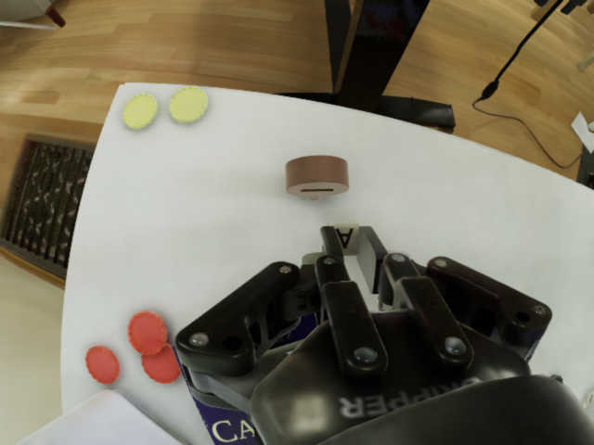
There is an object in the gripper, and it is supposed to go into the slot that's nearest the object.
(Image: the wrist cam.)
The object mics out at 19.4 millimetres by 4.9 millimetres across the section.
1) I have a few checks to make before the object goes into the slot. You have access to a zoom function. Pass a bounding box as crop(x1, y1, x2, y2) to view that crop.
crop(270, 140, 410, 280)
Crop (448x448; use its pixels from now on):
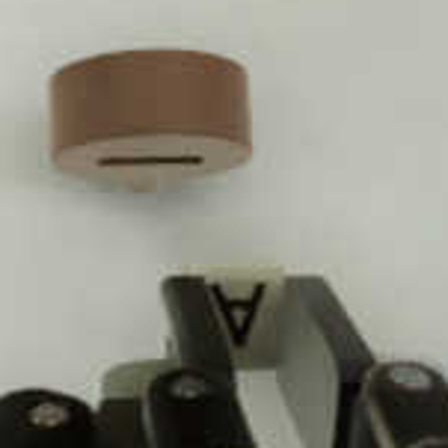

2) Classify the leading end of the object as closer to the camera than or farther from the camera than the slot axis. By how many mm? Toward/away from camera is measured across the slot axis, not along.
Unclear from this view: somewhere between 9.0 mm closer and 2.0 mm farther. A closer look or another angle would help.

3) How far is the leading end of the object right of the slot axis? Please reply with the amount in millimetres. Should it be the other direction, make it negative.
14.5

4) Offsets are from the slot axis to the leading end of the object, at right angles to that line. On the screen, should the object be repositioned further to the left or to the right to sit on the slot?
It should be repositioned further to the left.

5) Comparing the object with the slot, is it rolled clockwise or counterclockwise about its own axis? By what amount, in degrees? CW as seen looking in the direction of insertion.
counterclockwise, 1°

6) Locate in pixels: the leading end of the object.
(235, 263)

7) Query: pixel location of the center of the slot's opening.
(151, 160)

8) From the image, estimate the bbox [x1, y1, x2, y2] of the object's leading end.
[180, 260, 289, 265]

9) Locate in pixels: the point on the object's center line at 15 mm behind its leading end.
(238, 346)

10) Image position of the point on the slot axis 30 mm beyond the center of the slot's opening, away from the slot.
(158, 318)

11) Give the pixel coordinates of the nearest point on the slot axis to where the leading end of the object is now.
(156, 271)

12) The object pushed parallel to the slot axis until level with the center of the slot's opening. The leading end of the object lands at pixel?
(228, 148)
